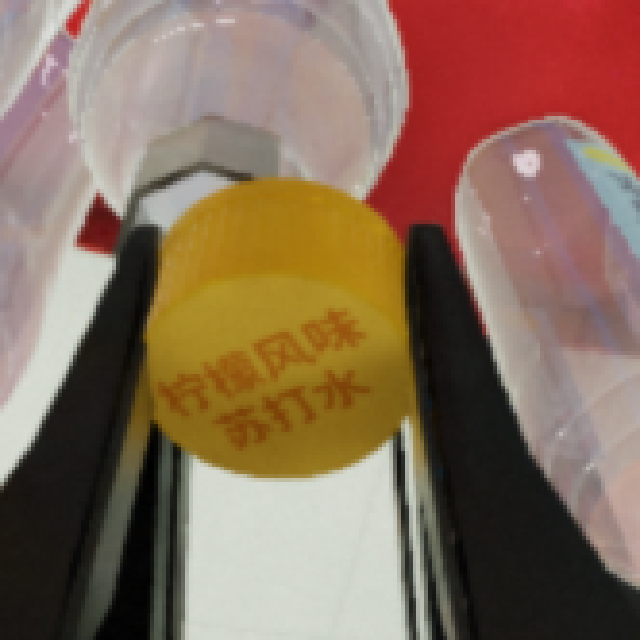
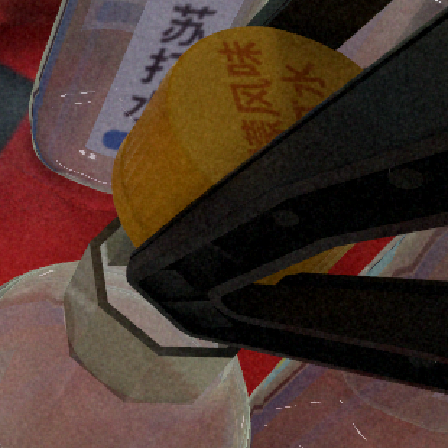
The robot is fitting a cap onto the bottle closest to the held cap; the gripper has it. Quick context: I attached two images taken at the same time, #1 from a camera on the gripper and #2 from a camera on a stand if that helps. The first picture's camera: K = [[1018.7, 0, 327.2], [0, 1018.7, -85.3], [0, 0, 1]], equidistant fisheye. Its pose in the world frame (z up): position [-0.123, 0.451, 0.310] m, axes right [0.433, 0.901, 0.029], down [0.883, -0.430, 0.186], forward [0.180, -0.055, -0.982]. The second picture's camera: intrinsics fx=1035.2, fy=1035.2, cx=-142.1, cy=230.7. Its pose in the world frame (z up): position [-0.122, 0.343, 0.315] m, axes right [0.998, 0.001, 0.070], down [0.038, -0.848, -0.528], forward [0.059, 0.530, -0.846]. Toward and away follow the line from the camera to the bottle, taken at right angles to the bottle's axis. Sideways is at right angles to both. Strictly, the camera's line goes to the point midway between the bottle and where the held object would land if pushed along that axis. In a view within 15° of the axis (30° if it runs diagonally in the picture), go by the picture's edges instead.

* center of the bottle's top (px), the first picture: [211, 252]
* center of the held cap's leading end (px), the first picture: [282, 289]
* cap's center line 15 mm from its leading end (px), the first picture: [278, 365]
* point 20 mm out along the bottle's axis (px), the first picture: [198, 339]
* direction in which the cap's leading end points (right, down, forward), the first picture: [-0.01, -0.23, 0.97]
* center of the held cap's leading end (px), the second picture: [224, 201]
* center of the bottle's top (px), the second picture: [180, 276]
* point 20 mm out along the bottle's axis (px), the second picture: [236, 194]
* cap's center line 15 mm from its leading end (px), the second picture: [275, 137]
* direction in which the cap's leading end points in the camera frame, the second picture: [-0.11, 0.49, 0.86]
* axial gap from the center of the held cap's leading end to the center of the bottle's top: 7.4 mm
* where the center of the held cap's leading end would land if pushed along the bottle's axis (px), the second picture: [205, 230]
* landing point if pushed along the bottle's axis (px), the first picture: [282, 259]

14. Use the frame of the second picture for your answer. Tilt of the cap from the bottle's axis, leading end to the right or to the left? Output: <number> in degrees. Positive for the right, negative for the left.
-3

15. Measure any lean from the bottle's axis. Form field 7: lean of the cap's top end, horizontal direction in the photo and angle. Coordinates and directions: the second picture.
Right, 3°

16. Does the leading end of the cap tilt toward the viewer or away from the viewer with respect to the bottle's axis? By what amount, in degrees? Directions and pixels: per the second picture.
away, 1°

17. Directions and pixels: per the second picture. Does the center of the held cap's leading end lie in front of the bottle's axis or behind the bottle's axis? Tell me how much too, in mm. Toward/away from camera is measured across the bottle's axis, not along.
behind, 9.1 mm

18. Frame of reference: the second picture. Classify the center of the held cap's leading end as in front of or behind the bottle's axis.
behind

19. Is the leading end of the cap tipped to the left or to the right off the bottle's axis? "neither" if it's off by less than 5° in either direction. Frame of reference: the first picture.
neither

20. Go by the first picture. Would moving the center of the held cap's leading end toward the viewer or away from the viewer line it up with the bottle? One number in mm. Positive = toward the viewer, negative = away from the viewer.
+0.1
